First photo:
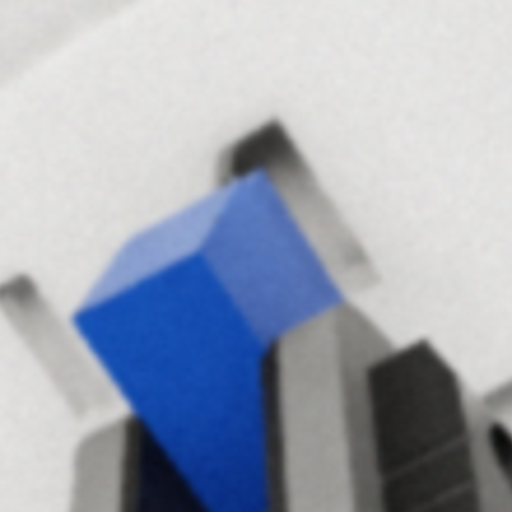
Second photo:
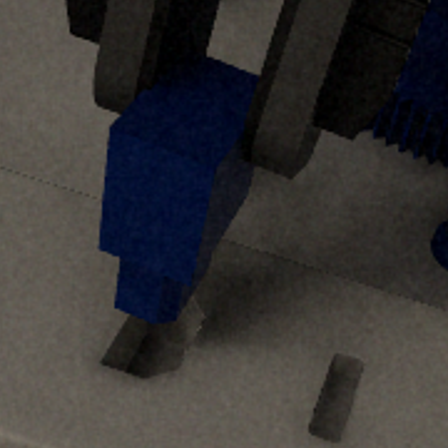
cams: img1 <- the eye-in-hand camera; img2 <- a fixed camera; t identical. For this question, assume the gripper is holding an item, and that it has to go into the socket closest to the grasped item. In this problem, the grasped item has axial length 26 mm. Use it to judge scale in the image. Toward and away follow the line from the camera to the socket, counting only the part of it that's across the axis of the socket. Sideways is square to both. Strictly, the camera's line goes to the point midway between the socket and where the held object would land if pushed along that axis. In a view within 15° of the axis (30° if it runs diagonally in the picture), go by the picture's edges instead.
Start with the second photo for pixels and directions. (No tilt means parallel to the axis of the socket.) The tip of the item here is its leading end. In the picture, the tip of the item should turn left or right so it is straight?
right
